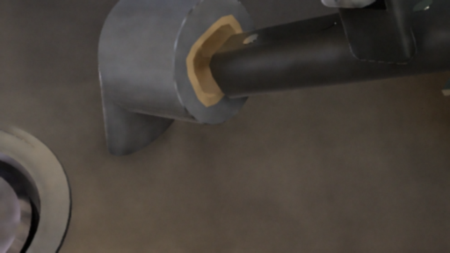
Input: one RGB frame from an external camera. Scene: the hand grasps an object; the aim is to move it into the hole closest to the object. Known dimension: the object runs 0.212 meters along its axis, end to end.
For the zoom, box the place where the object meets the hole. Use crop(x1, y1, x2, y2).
crop(190, 0, 410, 220)
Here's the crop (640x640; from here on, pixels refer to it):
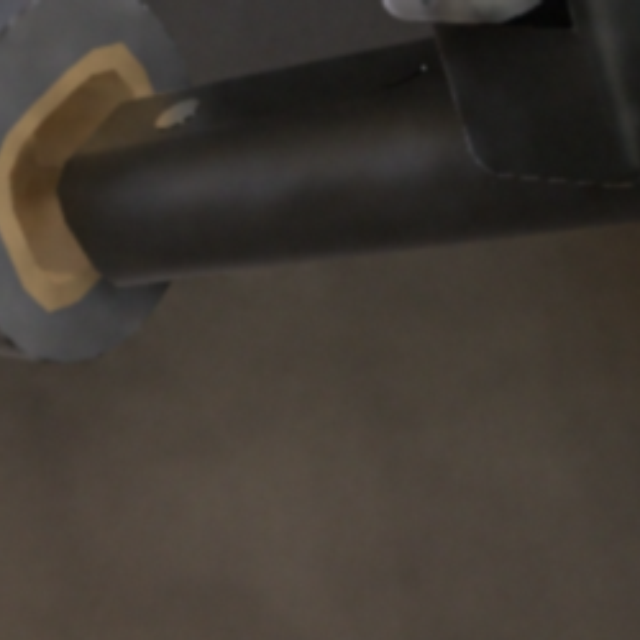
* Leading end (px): (126, 191)
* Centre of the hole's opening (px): (84, 175)
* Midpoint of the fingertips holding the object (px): (622, 88)
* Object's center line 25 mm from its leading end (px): (252, 169)
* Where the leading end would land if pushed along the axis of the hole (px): (101, 188)
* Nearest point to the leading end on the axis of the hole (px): (110, 178)
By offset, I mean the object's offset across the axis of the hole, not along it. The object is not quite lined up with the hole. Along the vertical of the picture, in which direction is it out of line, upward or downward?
Downward
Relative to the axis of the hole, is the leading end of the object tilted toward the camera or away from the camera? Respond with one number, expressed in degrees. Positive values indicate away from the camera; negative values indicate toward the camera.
8.9
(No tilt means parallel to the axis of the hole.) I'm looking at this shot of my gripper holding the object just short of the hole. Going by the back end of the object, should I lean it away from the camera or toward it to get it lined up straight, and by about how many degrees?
Away from the camera, 8.9°
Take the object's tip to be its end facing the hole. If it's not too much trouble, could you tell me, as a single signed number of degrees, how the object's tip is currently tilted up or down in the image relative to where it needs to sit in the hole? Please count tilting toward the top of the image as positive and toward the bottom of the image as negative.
-11.1°
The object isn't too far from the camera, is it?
Yes, it is.
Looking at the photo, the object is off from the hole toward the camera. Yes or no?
No
